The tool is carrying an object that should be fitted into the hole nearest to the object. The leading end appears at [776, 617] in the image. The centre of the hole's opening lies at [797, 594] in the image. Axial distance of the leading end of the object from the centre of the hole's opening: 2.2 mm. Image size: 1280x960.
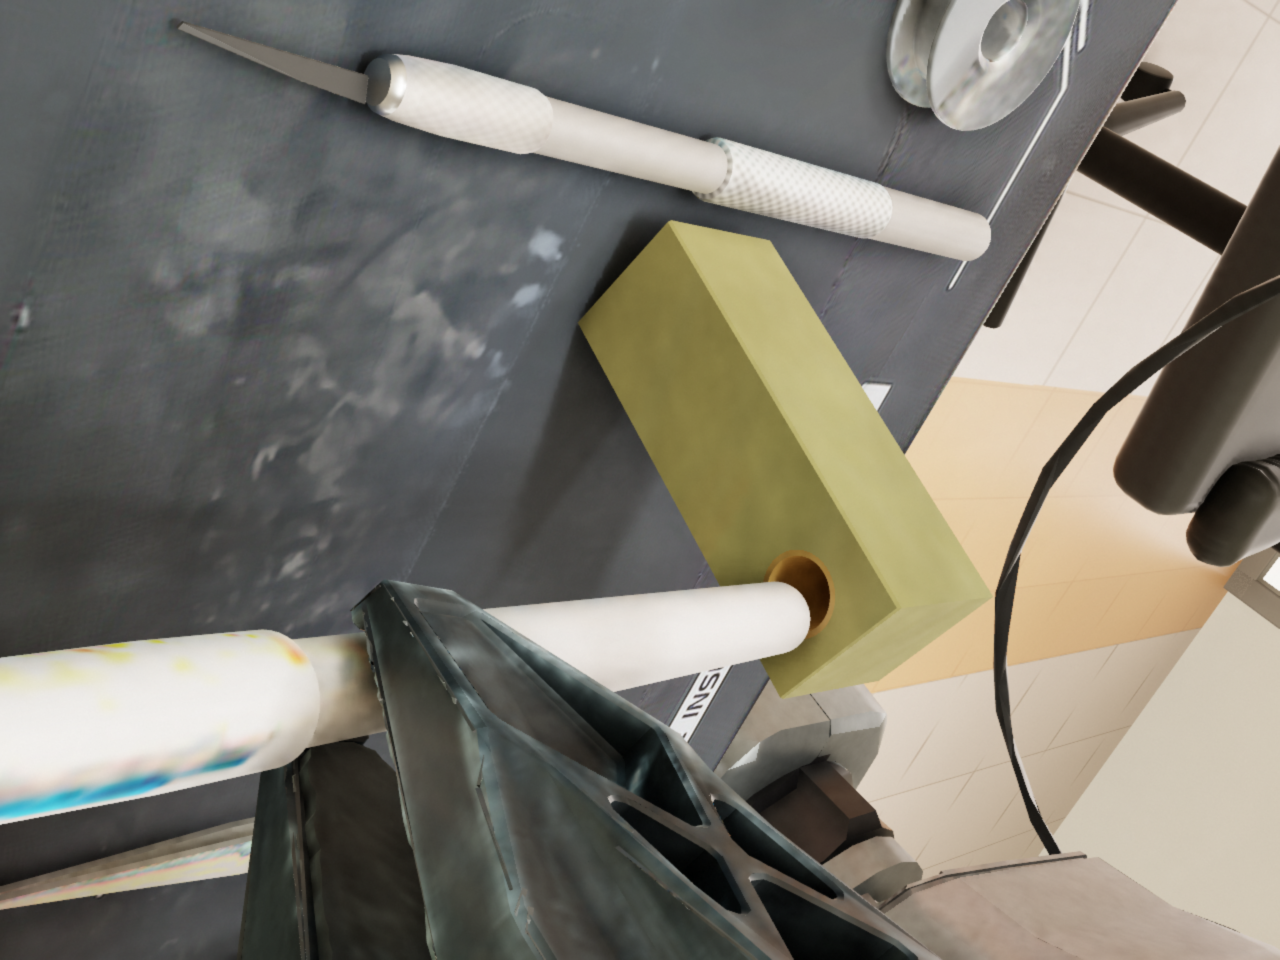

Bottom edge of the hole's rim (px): [802, 633]
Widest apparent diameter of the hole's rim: 78 px
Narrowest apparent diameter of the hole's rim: 62 px
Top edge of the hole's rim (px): [793, 555]
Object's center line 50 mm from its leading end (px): [572, 650]
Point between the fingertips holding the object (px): [353, 647]
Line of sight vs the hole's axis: 36°
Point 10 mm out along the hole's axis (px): [745, 599]
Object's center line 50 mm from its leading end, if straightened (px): [444, 656]
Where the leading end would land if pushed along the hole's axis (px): [788, 616]

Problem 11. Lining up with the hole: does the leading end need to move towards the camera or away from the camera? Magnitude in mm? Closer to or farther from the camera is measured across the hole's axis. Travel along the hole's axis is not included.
Towards, 1.8 mm

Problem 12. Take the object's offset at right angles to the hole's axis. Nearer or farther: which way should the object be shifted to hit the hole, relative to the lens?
Nearer

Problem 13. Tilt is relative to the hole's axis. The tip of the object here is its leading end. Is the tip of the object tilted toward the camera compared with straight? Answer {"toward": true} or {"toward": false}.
{"toward": false}

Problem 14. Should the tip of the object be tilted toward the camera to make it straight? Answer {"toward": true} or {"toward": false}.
{"toward": true}
